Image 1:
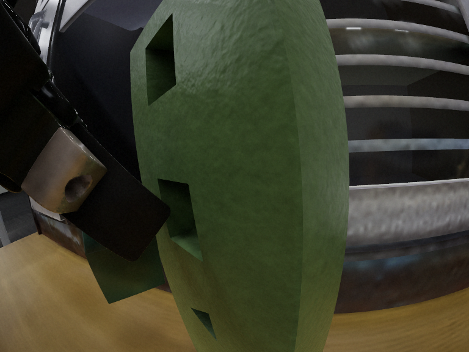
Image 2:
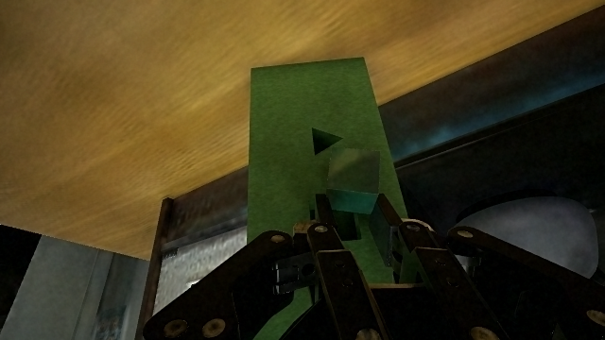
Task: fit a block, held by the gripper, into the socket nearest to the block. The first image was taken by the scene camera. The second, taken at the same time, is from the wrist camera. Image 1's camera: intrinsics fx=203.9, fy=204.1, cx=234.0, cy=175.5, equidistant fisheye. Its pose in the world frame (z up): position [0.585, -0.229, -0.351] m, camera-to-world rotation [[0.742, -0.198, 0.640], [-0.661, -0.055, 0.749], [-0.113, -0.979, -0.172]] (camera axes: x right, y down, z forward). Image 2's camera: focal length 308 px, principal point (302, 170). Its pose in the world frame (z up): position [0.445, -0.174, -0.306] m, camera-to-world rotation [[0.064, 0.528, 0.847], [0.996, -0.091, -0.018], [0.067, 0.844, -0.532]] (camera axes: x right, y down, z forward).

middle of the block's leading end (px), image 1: (148, 243)
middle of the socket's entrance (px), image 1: (177, 216)
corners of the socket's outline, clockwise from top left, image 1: (157, 178), (188, 183), (203, 262), (170, 238)
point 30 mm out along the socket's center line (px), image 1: (99, 241)
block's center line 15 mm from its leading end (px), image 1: (115, 253)
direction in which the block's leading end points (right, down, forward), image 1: [0.75, -0.17, 0.64]
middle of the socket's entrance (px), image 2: (334, 218)
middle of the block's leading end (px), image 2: (350, 191)
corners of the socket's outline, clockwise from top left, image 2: (308, 199), (353, 195), (361, 239), (312, 243)
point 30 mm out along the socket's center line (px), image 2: (335, 195)
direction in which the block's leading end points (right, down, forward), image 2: [0.05, 0.51, 0.86]
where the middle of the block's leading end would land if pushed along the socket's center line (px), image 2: (348, 200)
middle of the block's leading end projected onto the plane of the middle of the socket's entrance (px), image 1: (171, 235)

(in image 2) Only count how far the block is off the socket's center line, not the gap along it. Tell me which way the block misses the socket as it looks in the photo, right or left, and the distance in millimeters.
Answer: Right, 8 millimeters

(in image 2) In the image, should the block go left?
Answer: Yes

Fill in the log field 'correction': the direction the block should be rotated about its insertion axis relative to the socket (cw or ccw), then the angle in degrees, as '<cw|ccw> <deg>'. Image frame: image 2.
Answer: ccw 13

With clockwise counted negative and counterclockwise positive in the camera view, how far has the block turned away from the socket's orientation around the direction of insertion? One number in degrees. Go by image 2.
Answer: -13°

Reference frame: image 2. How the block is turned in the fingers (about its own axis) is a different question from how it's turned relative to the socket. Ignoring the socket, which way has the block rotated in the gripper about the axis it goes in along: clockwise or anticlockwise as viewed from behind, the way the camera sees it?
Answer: clockwise

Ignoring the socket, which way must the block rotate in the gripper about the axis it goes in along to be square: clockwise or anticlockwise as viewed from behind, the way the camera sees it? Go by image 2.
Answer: anticlockwise

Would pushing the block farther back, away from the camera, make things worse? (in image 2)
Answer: Yes

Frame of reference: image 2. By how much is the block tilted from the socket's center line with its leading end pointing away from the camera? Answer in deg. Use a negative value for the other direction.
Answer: 1
